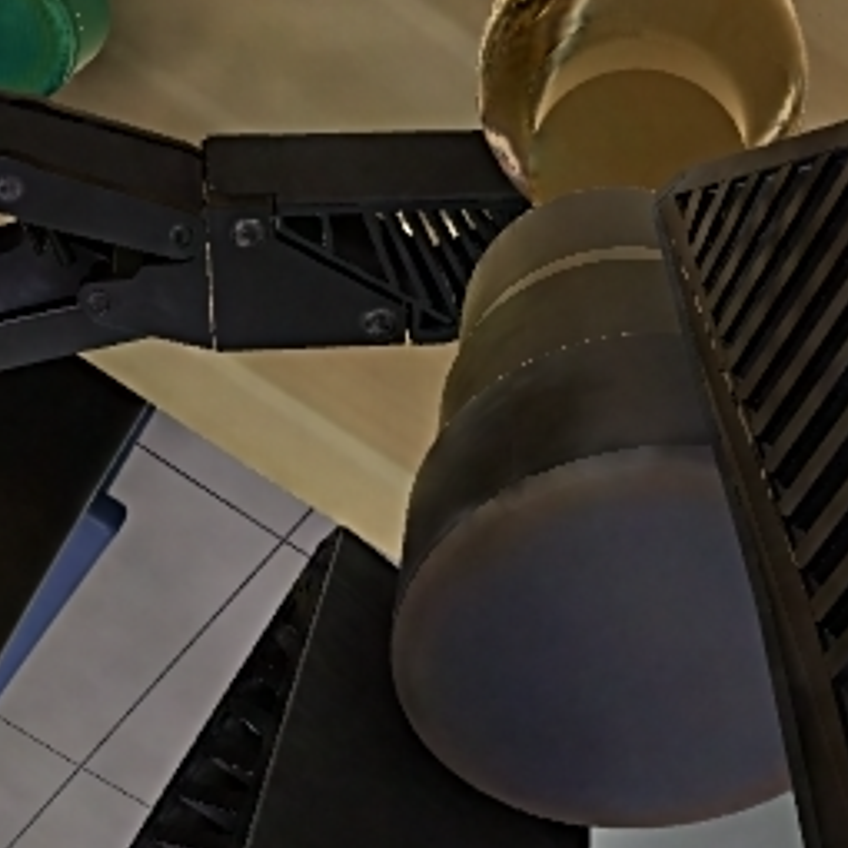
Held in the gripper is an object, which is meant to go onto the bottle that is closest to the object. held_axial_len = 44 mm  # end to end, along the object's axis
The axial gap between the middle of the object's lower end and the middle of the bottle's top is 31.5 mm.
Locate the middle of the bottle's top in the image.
[638, 174]

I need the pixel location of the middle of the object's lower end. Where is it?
[610, 320]

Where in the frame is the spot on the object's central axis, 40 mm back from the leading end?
[655, 616]

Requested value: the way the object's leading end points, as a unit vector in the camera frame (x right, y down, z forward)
[-0.01, -0.51, 0.86]

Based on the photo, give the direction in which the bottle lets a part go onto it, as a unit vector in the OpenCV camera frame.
[0.11, -0.54, 0.83]

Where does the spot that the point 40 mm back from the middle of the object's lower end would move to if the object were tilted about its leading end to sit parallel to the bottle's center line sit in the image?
[580, 633]

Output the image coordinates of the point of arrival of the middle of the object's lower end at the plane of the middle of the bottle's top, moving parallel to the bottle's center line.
[622, 179]

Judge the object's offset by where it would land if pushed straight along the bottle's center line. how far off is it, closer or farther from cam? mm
farther, 1 mm

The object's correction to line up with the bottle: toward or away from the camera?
Toward

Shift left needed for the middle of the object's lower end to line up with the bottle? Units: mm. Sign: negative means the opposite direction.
-2

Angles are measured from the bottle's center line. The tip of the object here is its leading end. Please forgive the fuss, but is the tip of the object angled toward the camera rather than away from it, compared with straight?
No

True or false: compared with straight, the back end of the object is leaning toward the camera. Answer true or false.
true

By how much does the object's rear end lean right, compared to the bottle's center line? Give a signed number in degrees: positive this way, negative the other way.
7

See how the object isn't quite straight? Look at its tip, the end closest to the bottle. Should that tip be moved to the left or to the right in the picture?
Right
